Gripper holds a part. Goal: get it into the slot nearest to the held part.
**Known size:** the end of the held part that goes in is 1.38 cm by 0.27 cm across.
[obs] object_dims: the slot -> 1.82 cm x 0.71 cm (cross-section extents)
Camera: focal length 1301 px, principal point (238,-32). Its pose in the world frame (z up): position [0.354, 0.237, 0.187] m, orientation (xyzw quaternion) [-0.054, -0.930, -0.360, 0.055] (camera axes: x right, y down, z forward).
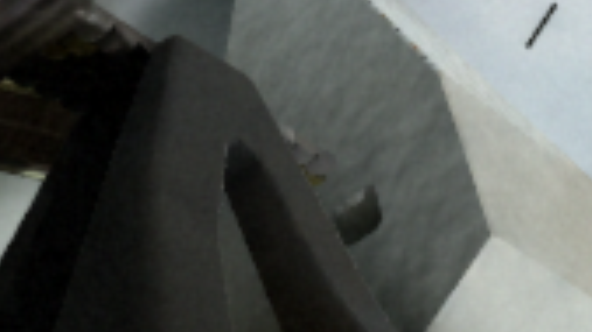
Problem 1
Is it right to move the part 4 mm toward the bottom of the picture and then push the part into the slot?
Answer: Not yet. Roll the part 4° anticlockwise, as seen from its tail end. Then make that move, and slide it straight in.

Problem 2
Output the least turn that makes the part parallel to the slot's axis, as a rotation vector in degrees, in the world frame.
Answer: [1, 1, 0]

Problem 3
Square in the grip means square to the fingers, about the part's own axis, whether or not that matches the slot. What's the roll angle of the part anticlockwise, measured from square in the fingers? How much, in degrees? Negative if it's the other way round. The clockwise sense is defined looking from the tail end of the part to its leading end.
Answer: 1

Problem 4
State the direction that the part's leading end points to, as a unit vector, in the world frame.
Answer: [-0.64, 0.77, -0.03]
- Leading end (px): (308,187)
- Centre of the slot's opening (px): (328,235)
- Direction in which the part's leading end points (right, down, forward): [0.67, 0.46, 0.58]
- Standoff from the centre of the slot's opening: 7 mm
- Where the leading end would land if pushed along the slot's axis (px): (343,208)
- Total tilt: 2°
